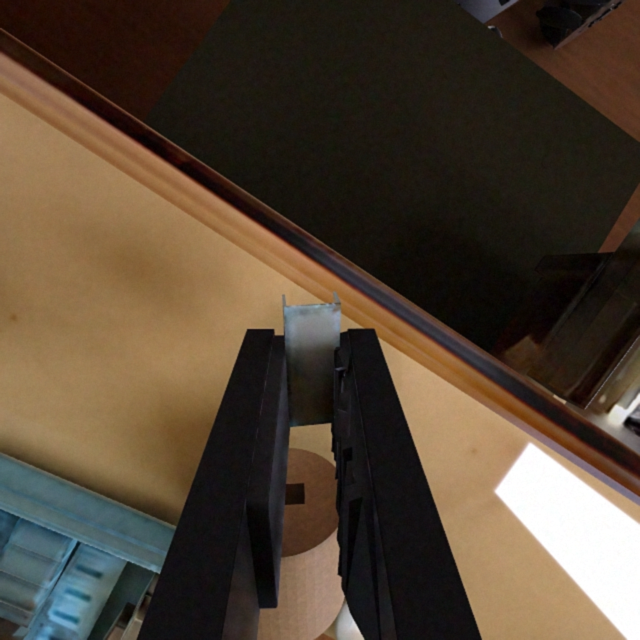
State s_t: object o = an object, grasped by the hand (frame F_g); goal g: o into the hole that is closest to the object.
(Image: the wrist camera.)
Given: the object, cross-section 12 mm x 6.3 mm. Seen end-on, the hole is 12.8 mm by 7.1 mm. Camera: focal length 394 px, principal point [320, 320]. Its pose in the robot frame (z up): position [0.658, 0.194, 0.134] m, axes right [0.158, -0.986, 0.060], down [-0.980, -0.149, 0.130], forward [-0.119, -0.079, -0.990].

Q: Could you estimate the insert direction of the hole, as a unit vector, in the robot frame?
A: [-0.94, -0.17, -0.29]
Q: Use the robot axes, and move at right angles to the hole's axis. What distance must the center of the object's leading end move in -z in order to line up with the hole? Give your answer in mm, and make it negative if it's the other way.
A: -2
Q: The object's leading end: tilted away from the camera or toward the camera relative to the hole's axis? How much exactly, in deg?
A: Away, 4°
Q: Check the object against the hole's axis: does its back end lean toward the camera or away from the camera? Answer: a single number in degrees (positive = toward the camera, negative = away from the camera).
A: +4
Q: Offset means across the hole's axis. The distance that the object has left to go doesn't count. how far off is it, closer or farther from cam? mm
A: farther, 2 mm
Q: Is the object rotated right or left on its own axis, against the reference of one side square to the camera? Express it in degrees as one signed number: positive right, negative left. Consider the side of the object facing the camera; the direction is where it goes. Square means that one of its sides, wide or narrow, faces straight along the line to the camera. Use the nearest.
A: +7
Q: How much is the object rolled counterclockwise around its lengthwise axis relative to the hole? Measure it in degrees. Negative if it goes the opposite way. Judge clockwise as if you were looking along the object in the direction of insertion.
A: +4
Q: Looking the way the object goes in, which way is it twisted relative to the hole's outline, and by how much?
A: Counterclockwise, 4°
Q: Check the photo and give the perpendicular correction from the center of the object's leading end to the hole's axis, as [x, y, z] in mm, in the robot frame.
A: [-2.1, 8.6, 1.7]
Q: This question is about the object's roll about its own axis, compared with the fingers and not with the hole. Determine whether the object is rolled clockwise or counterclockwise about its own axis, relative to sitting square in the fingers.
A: Counterclockwise
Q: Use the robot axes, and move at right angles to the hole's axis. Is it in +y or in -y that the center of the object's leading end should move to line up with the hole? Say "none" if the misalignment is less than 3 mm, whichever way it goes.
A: +y
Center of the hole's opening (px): [281, 494]
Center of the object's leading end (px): [311, 416]
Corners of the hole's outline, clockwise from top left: [259, 485], [304, 483], [305, 503], [257, 506]
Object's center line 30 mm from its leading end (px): [310, 311]
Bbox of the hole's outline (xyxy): [257, 483, 305, 506]
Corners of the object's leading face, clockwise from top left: [287, 410], [333, 405], [337, 422], [289, 427]
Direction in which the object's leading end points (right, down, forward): [0.00, 0.88, 0.48]
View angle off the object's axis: 48°
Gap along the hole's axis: 25 mm
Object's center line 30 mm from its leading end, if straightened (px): [309, 307]
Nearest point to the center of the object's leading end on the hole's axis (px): [276, 422]
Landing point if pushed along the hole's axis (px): [313, 487]
